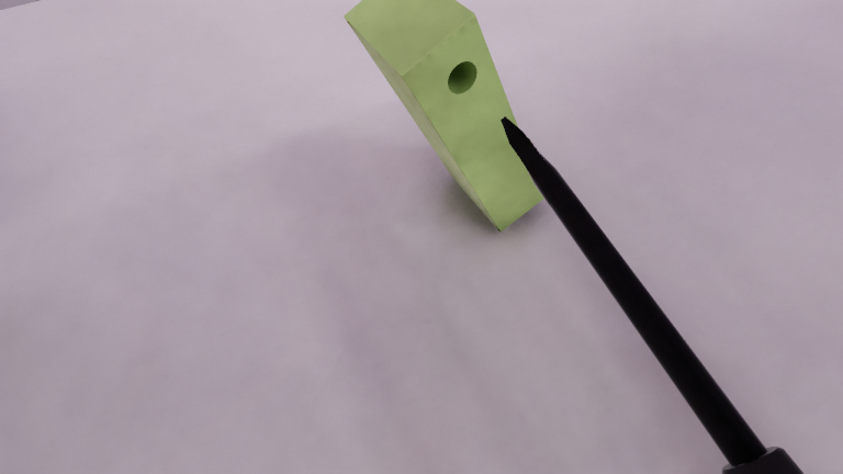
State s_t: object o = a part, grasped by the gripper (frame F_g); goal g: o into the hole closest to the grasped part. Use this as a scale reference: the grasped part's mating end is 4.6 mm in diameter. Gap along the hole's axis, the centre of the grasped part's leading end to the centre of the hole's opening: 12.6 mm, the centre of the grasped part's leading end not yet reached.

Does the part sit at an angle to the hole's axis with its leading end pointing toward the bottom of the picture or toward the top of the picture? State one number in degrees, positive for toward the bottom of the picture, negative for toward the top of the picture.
-9

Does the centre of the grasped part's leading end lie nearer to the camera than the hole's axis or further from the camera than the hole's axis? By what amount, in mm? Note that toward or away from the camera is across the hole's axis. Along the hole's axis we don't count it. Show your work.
Leading end at (503,119), hole at (462,78)
Gap along the axis ≈ 12.6 mm
Pushed straight in, it lands at (470,90)
Its miss has a component of 14.1 px further from the camera
Scale that way ≈ 3.41 px/mm
Offset = 14.1 / 3.41 = 4.1 mm
Answer: Further, 4.1 mm

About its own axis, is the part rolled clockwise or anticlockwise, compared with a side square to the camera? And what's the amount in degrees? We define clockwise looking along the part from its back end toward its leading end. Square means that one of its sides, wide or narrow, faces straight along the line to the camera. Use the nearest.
Anticlockwise, 4°

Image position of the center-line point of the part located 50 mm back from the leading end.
(665,342)

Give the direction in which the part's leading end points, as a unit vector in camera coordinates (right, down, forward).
[-0.36, -0.78, 0.51]

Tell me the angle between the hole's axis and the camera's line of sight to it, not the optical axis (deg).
43°

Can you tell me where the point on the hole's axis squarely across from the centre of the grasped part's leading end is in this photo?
(496,107)
